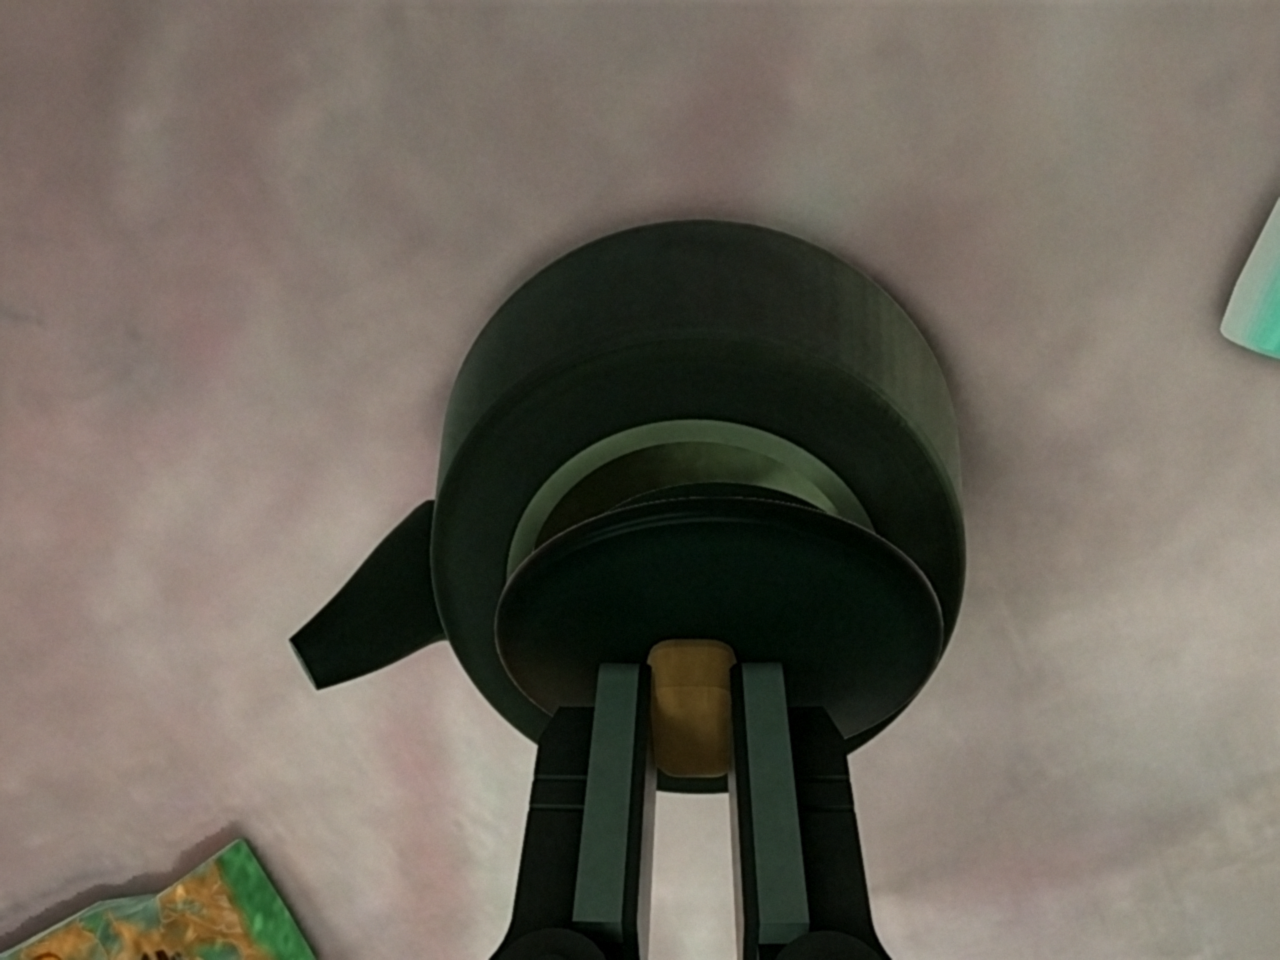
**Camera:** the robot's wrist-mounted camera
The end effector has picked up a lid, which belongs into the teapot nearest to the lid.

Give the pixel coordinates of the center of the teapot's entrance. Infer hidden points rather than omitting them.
(694, 596)
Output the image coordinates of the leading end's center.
(715, 577)
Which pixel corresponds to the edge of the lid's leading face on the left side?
(570, 575)
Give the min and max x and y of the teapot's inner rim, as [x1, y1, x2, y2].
[528, 440, 862, 732]
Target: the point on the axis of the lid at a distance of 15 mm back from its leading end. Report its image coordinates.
(716, 666)
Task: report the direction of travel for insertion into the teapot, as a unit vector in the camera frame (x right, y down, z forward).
[0.06, -0.42, 0.91]
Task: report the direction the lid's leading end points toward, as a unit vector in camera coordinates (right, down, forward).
[0.04, -0.75, 0.66]
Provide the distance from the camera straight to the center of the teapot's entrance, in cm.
17.5 cm
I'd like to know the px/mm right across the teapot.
6.4
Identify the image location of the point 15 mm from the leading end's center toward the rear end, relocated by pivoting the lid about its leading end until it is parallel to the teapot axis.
(716, 633)
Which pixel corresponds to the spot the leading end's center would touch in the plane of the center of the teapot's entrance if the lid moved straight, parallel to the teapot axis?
(715, 540)
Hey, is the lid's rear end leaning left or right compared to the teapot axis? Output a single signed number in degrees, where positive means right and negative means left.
0
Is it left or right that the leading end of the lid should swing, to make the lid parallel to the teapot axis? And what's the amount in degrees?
0°
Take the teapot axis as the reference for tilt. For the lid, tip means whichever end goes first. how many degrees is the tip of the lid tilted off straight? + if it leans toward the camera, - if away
+24°
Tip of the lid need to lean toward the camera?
No
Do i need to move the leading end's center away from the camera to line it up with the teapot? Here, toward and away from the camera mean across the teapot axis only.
Yes
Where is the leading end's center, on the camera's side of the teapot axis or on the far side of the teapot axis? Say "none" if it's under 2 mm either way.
Camera's side
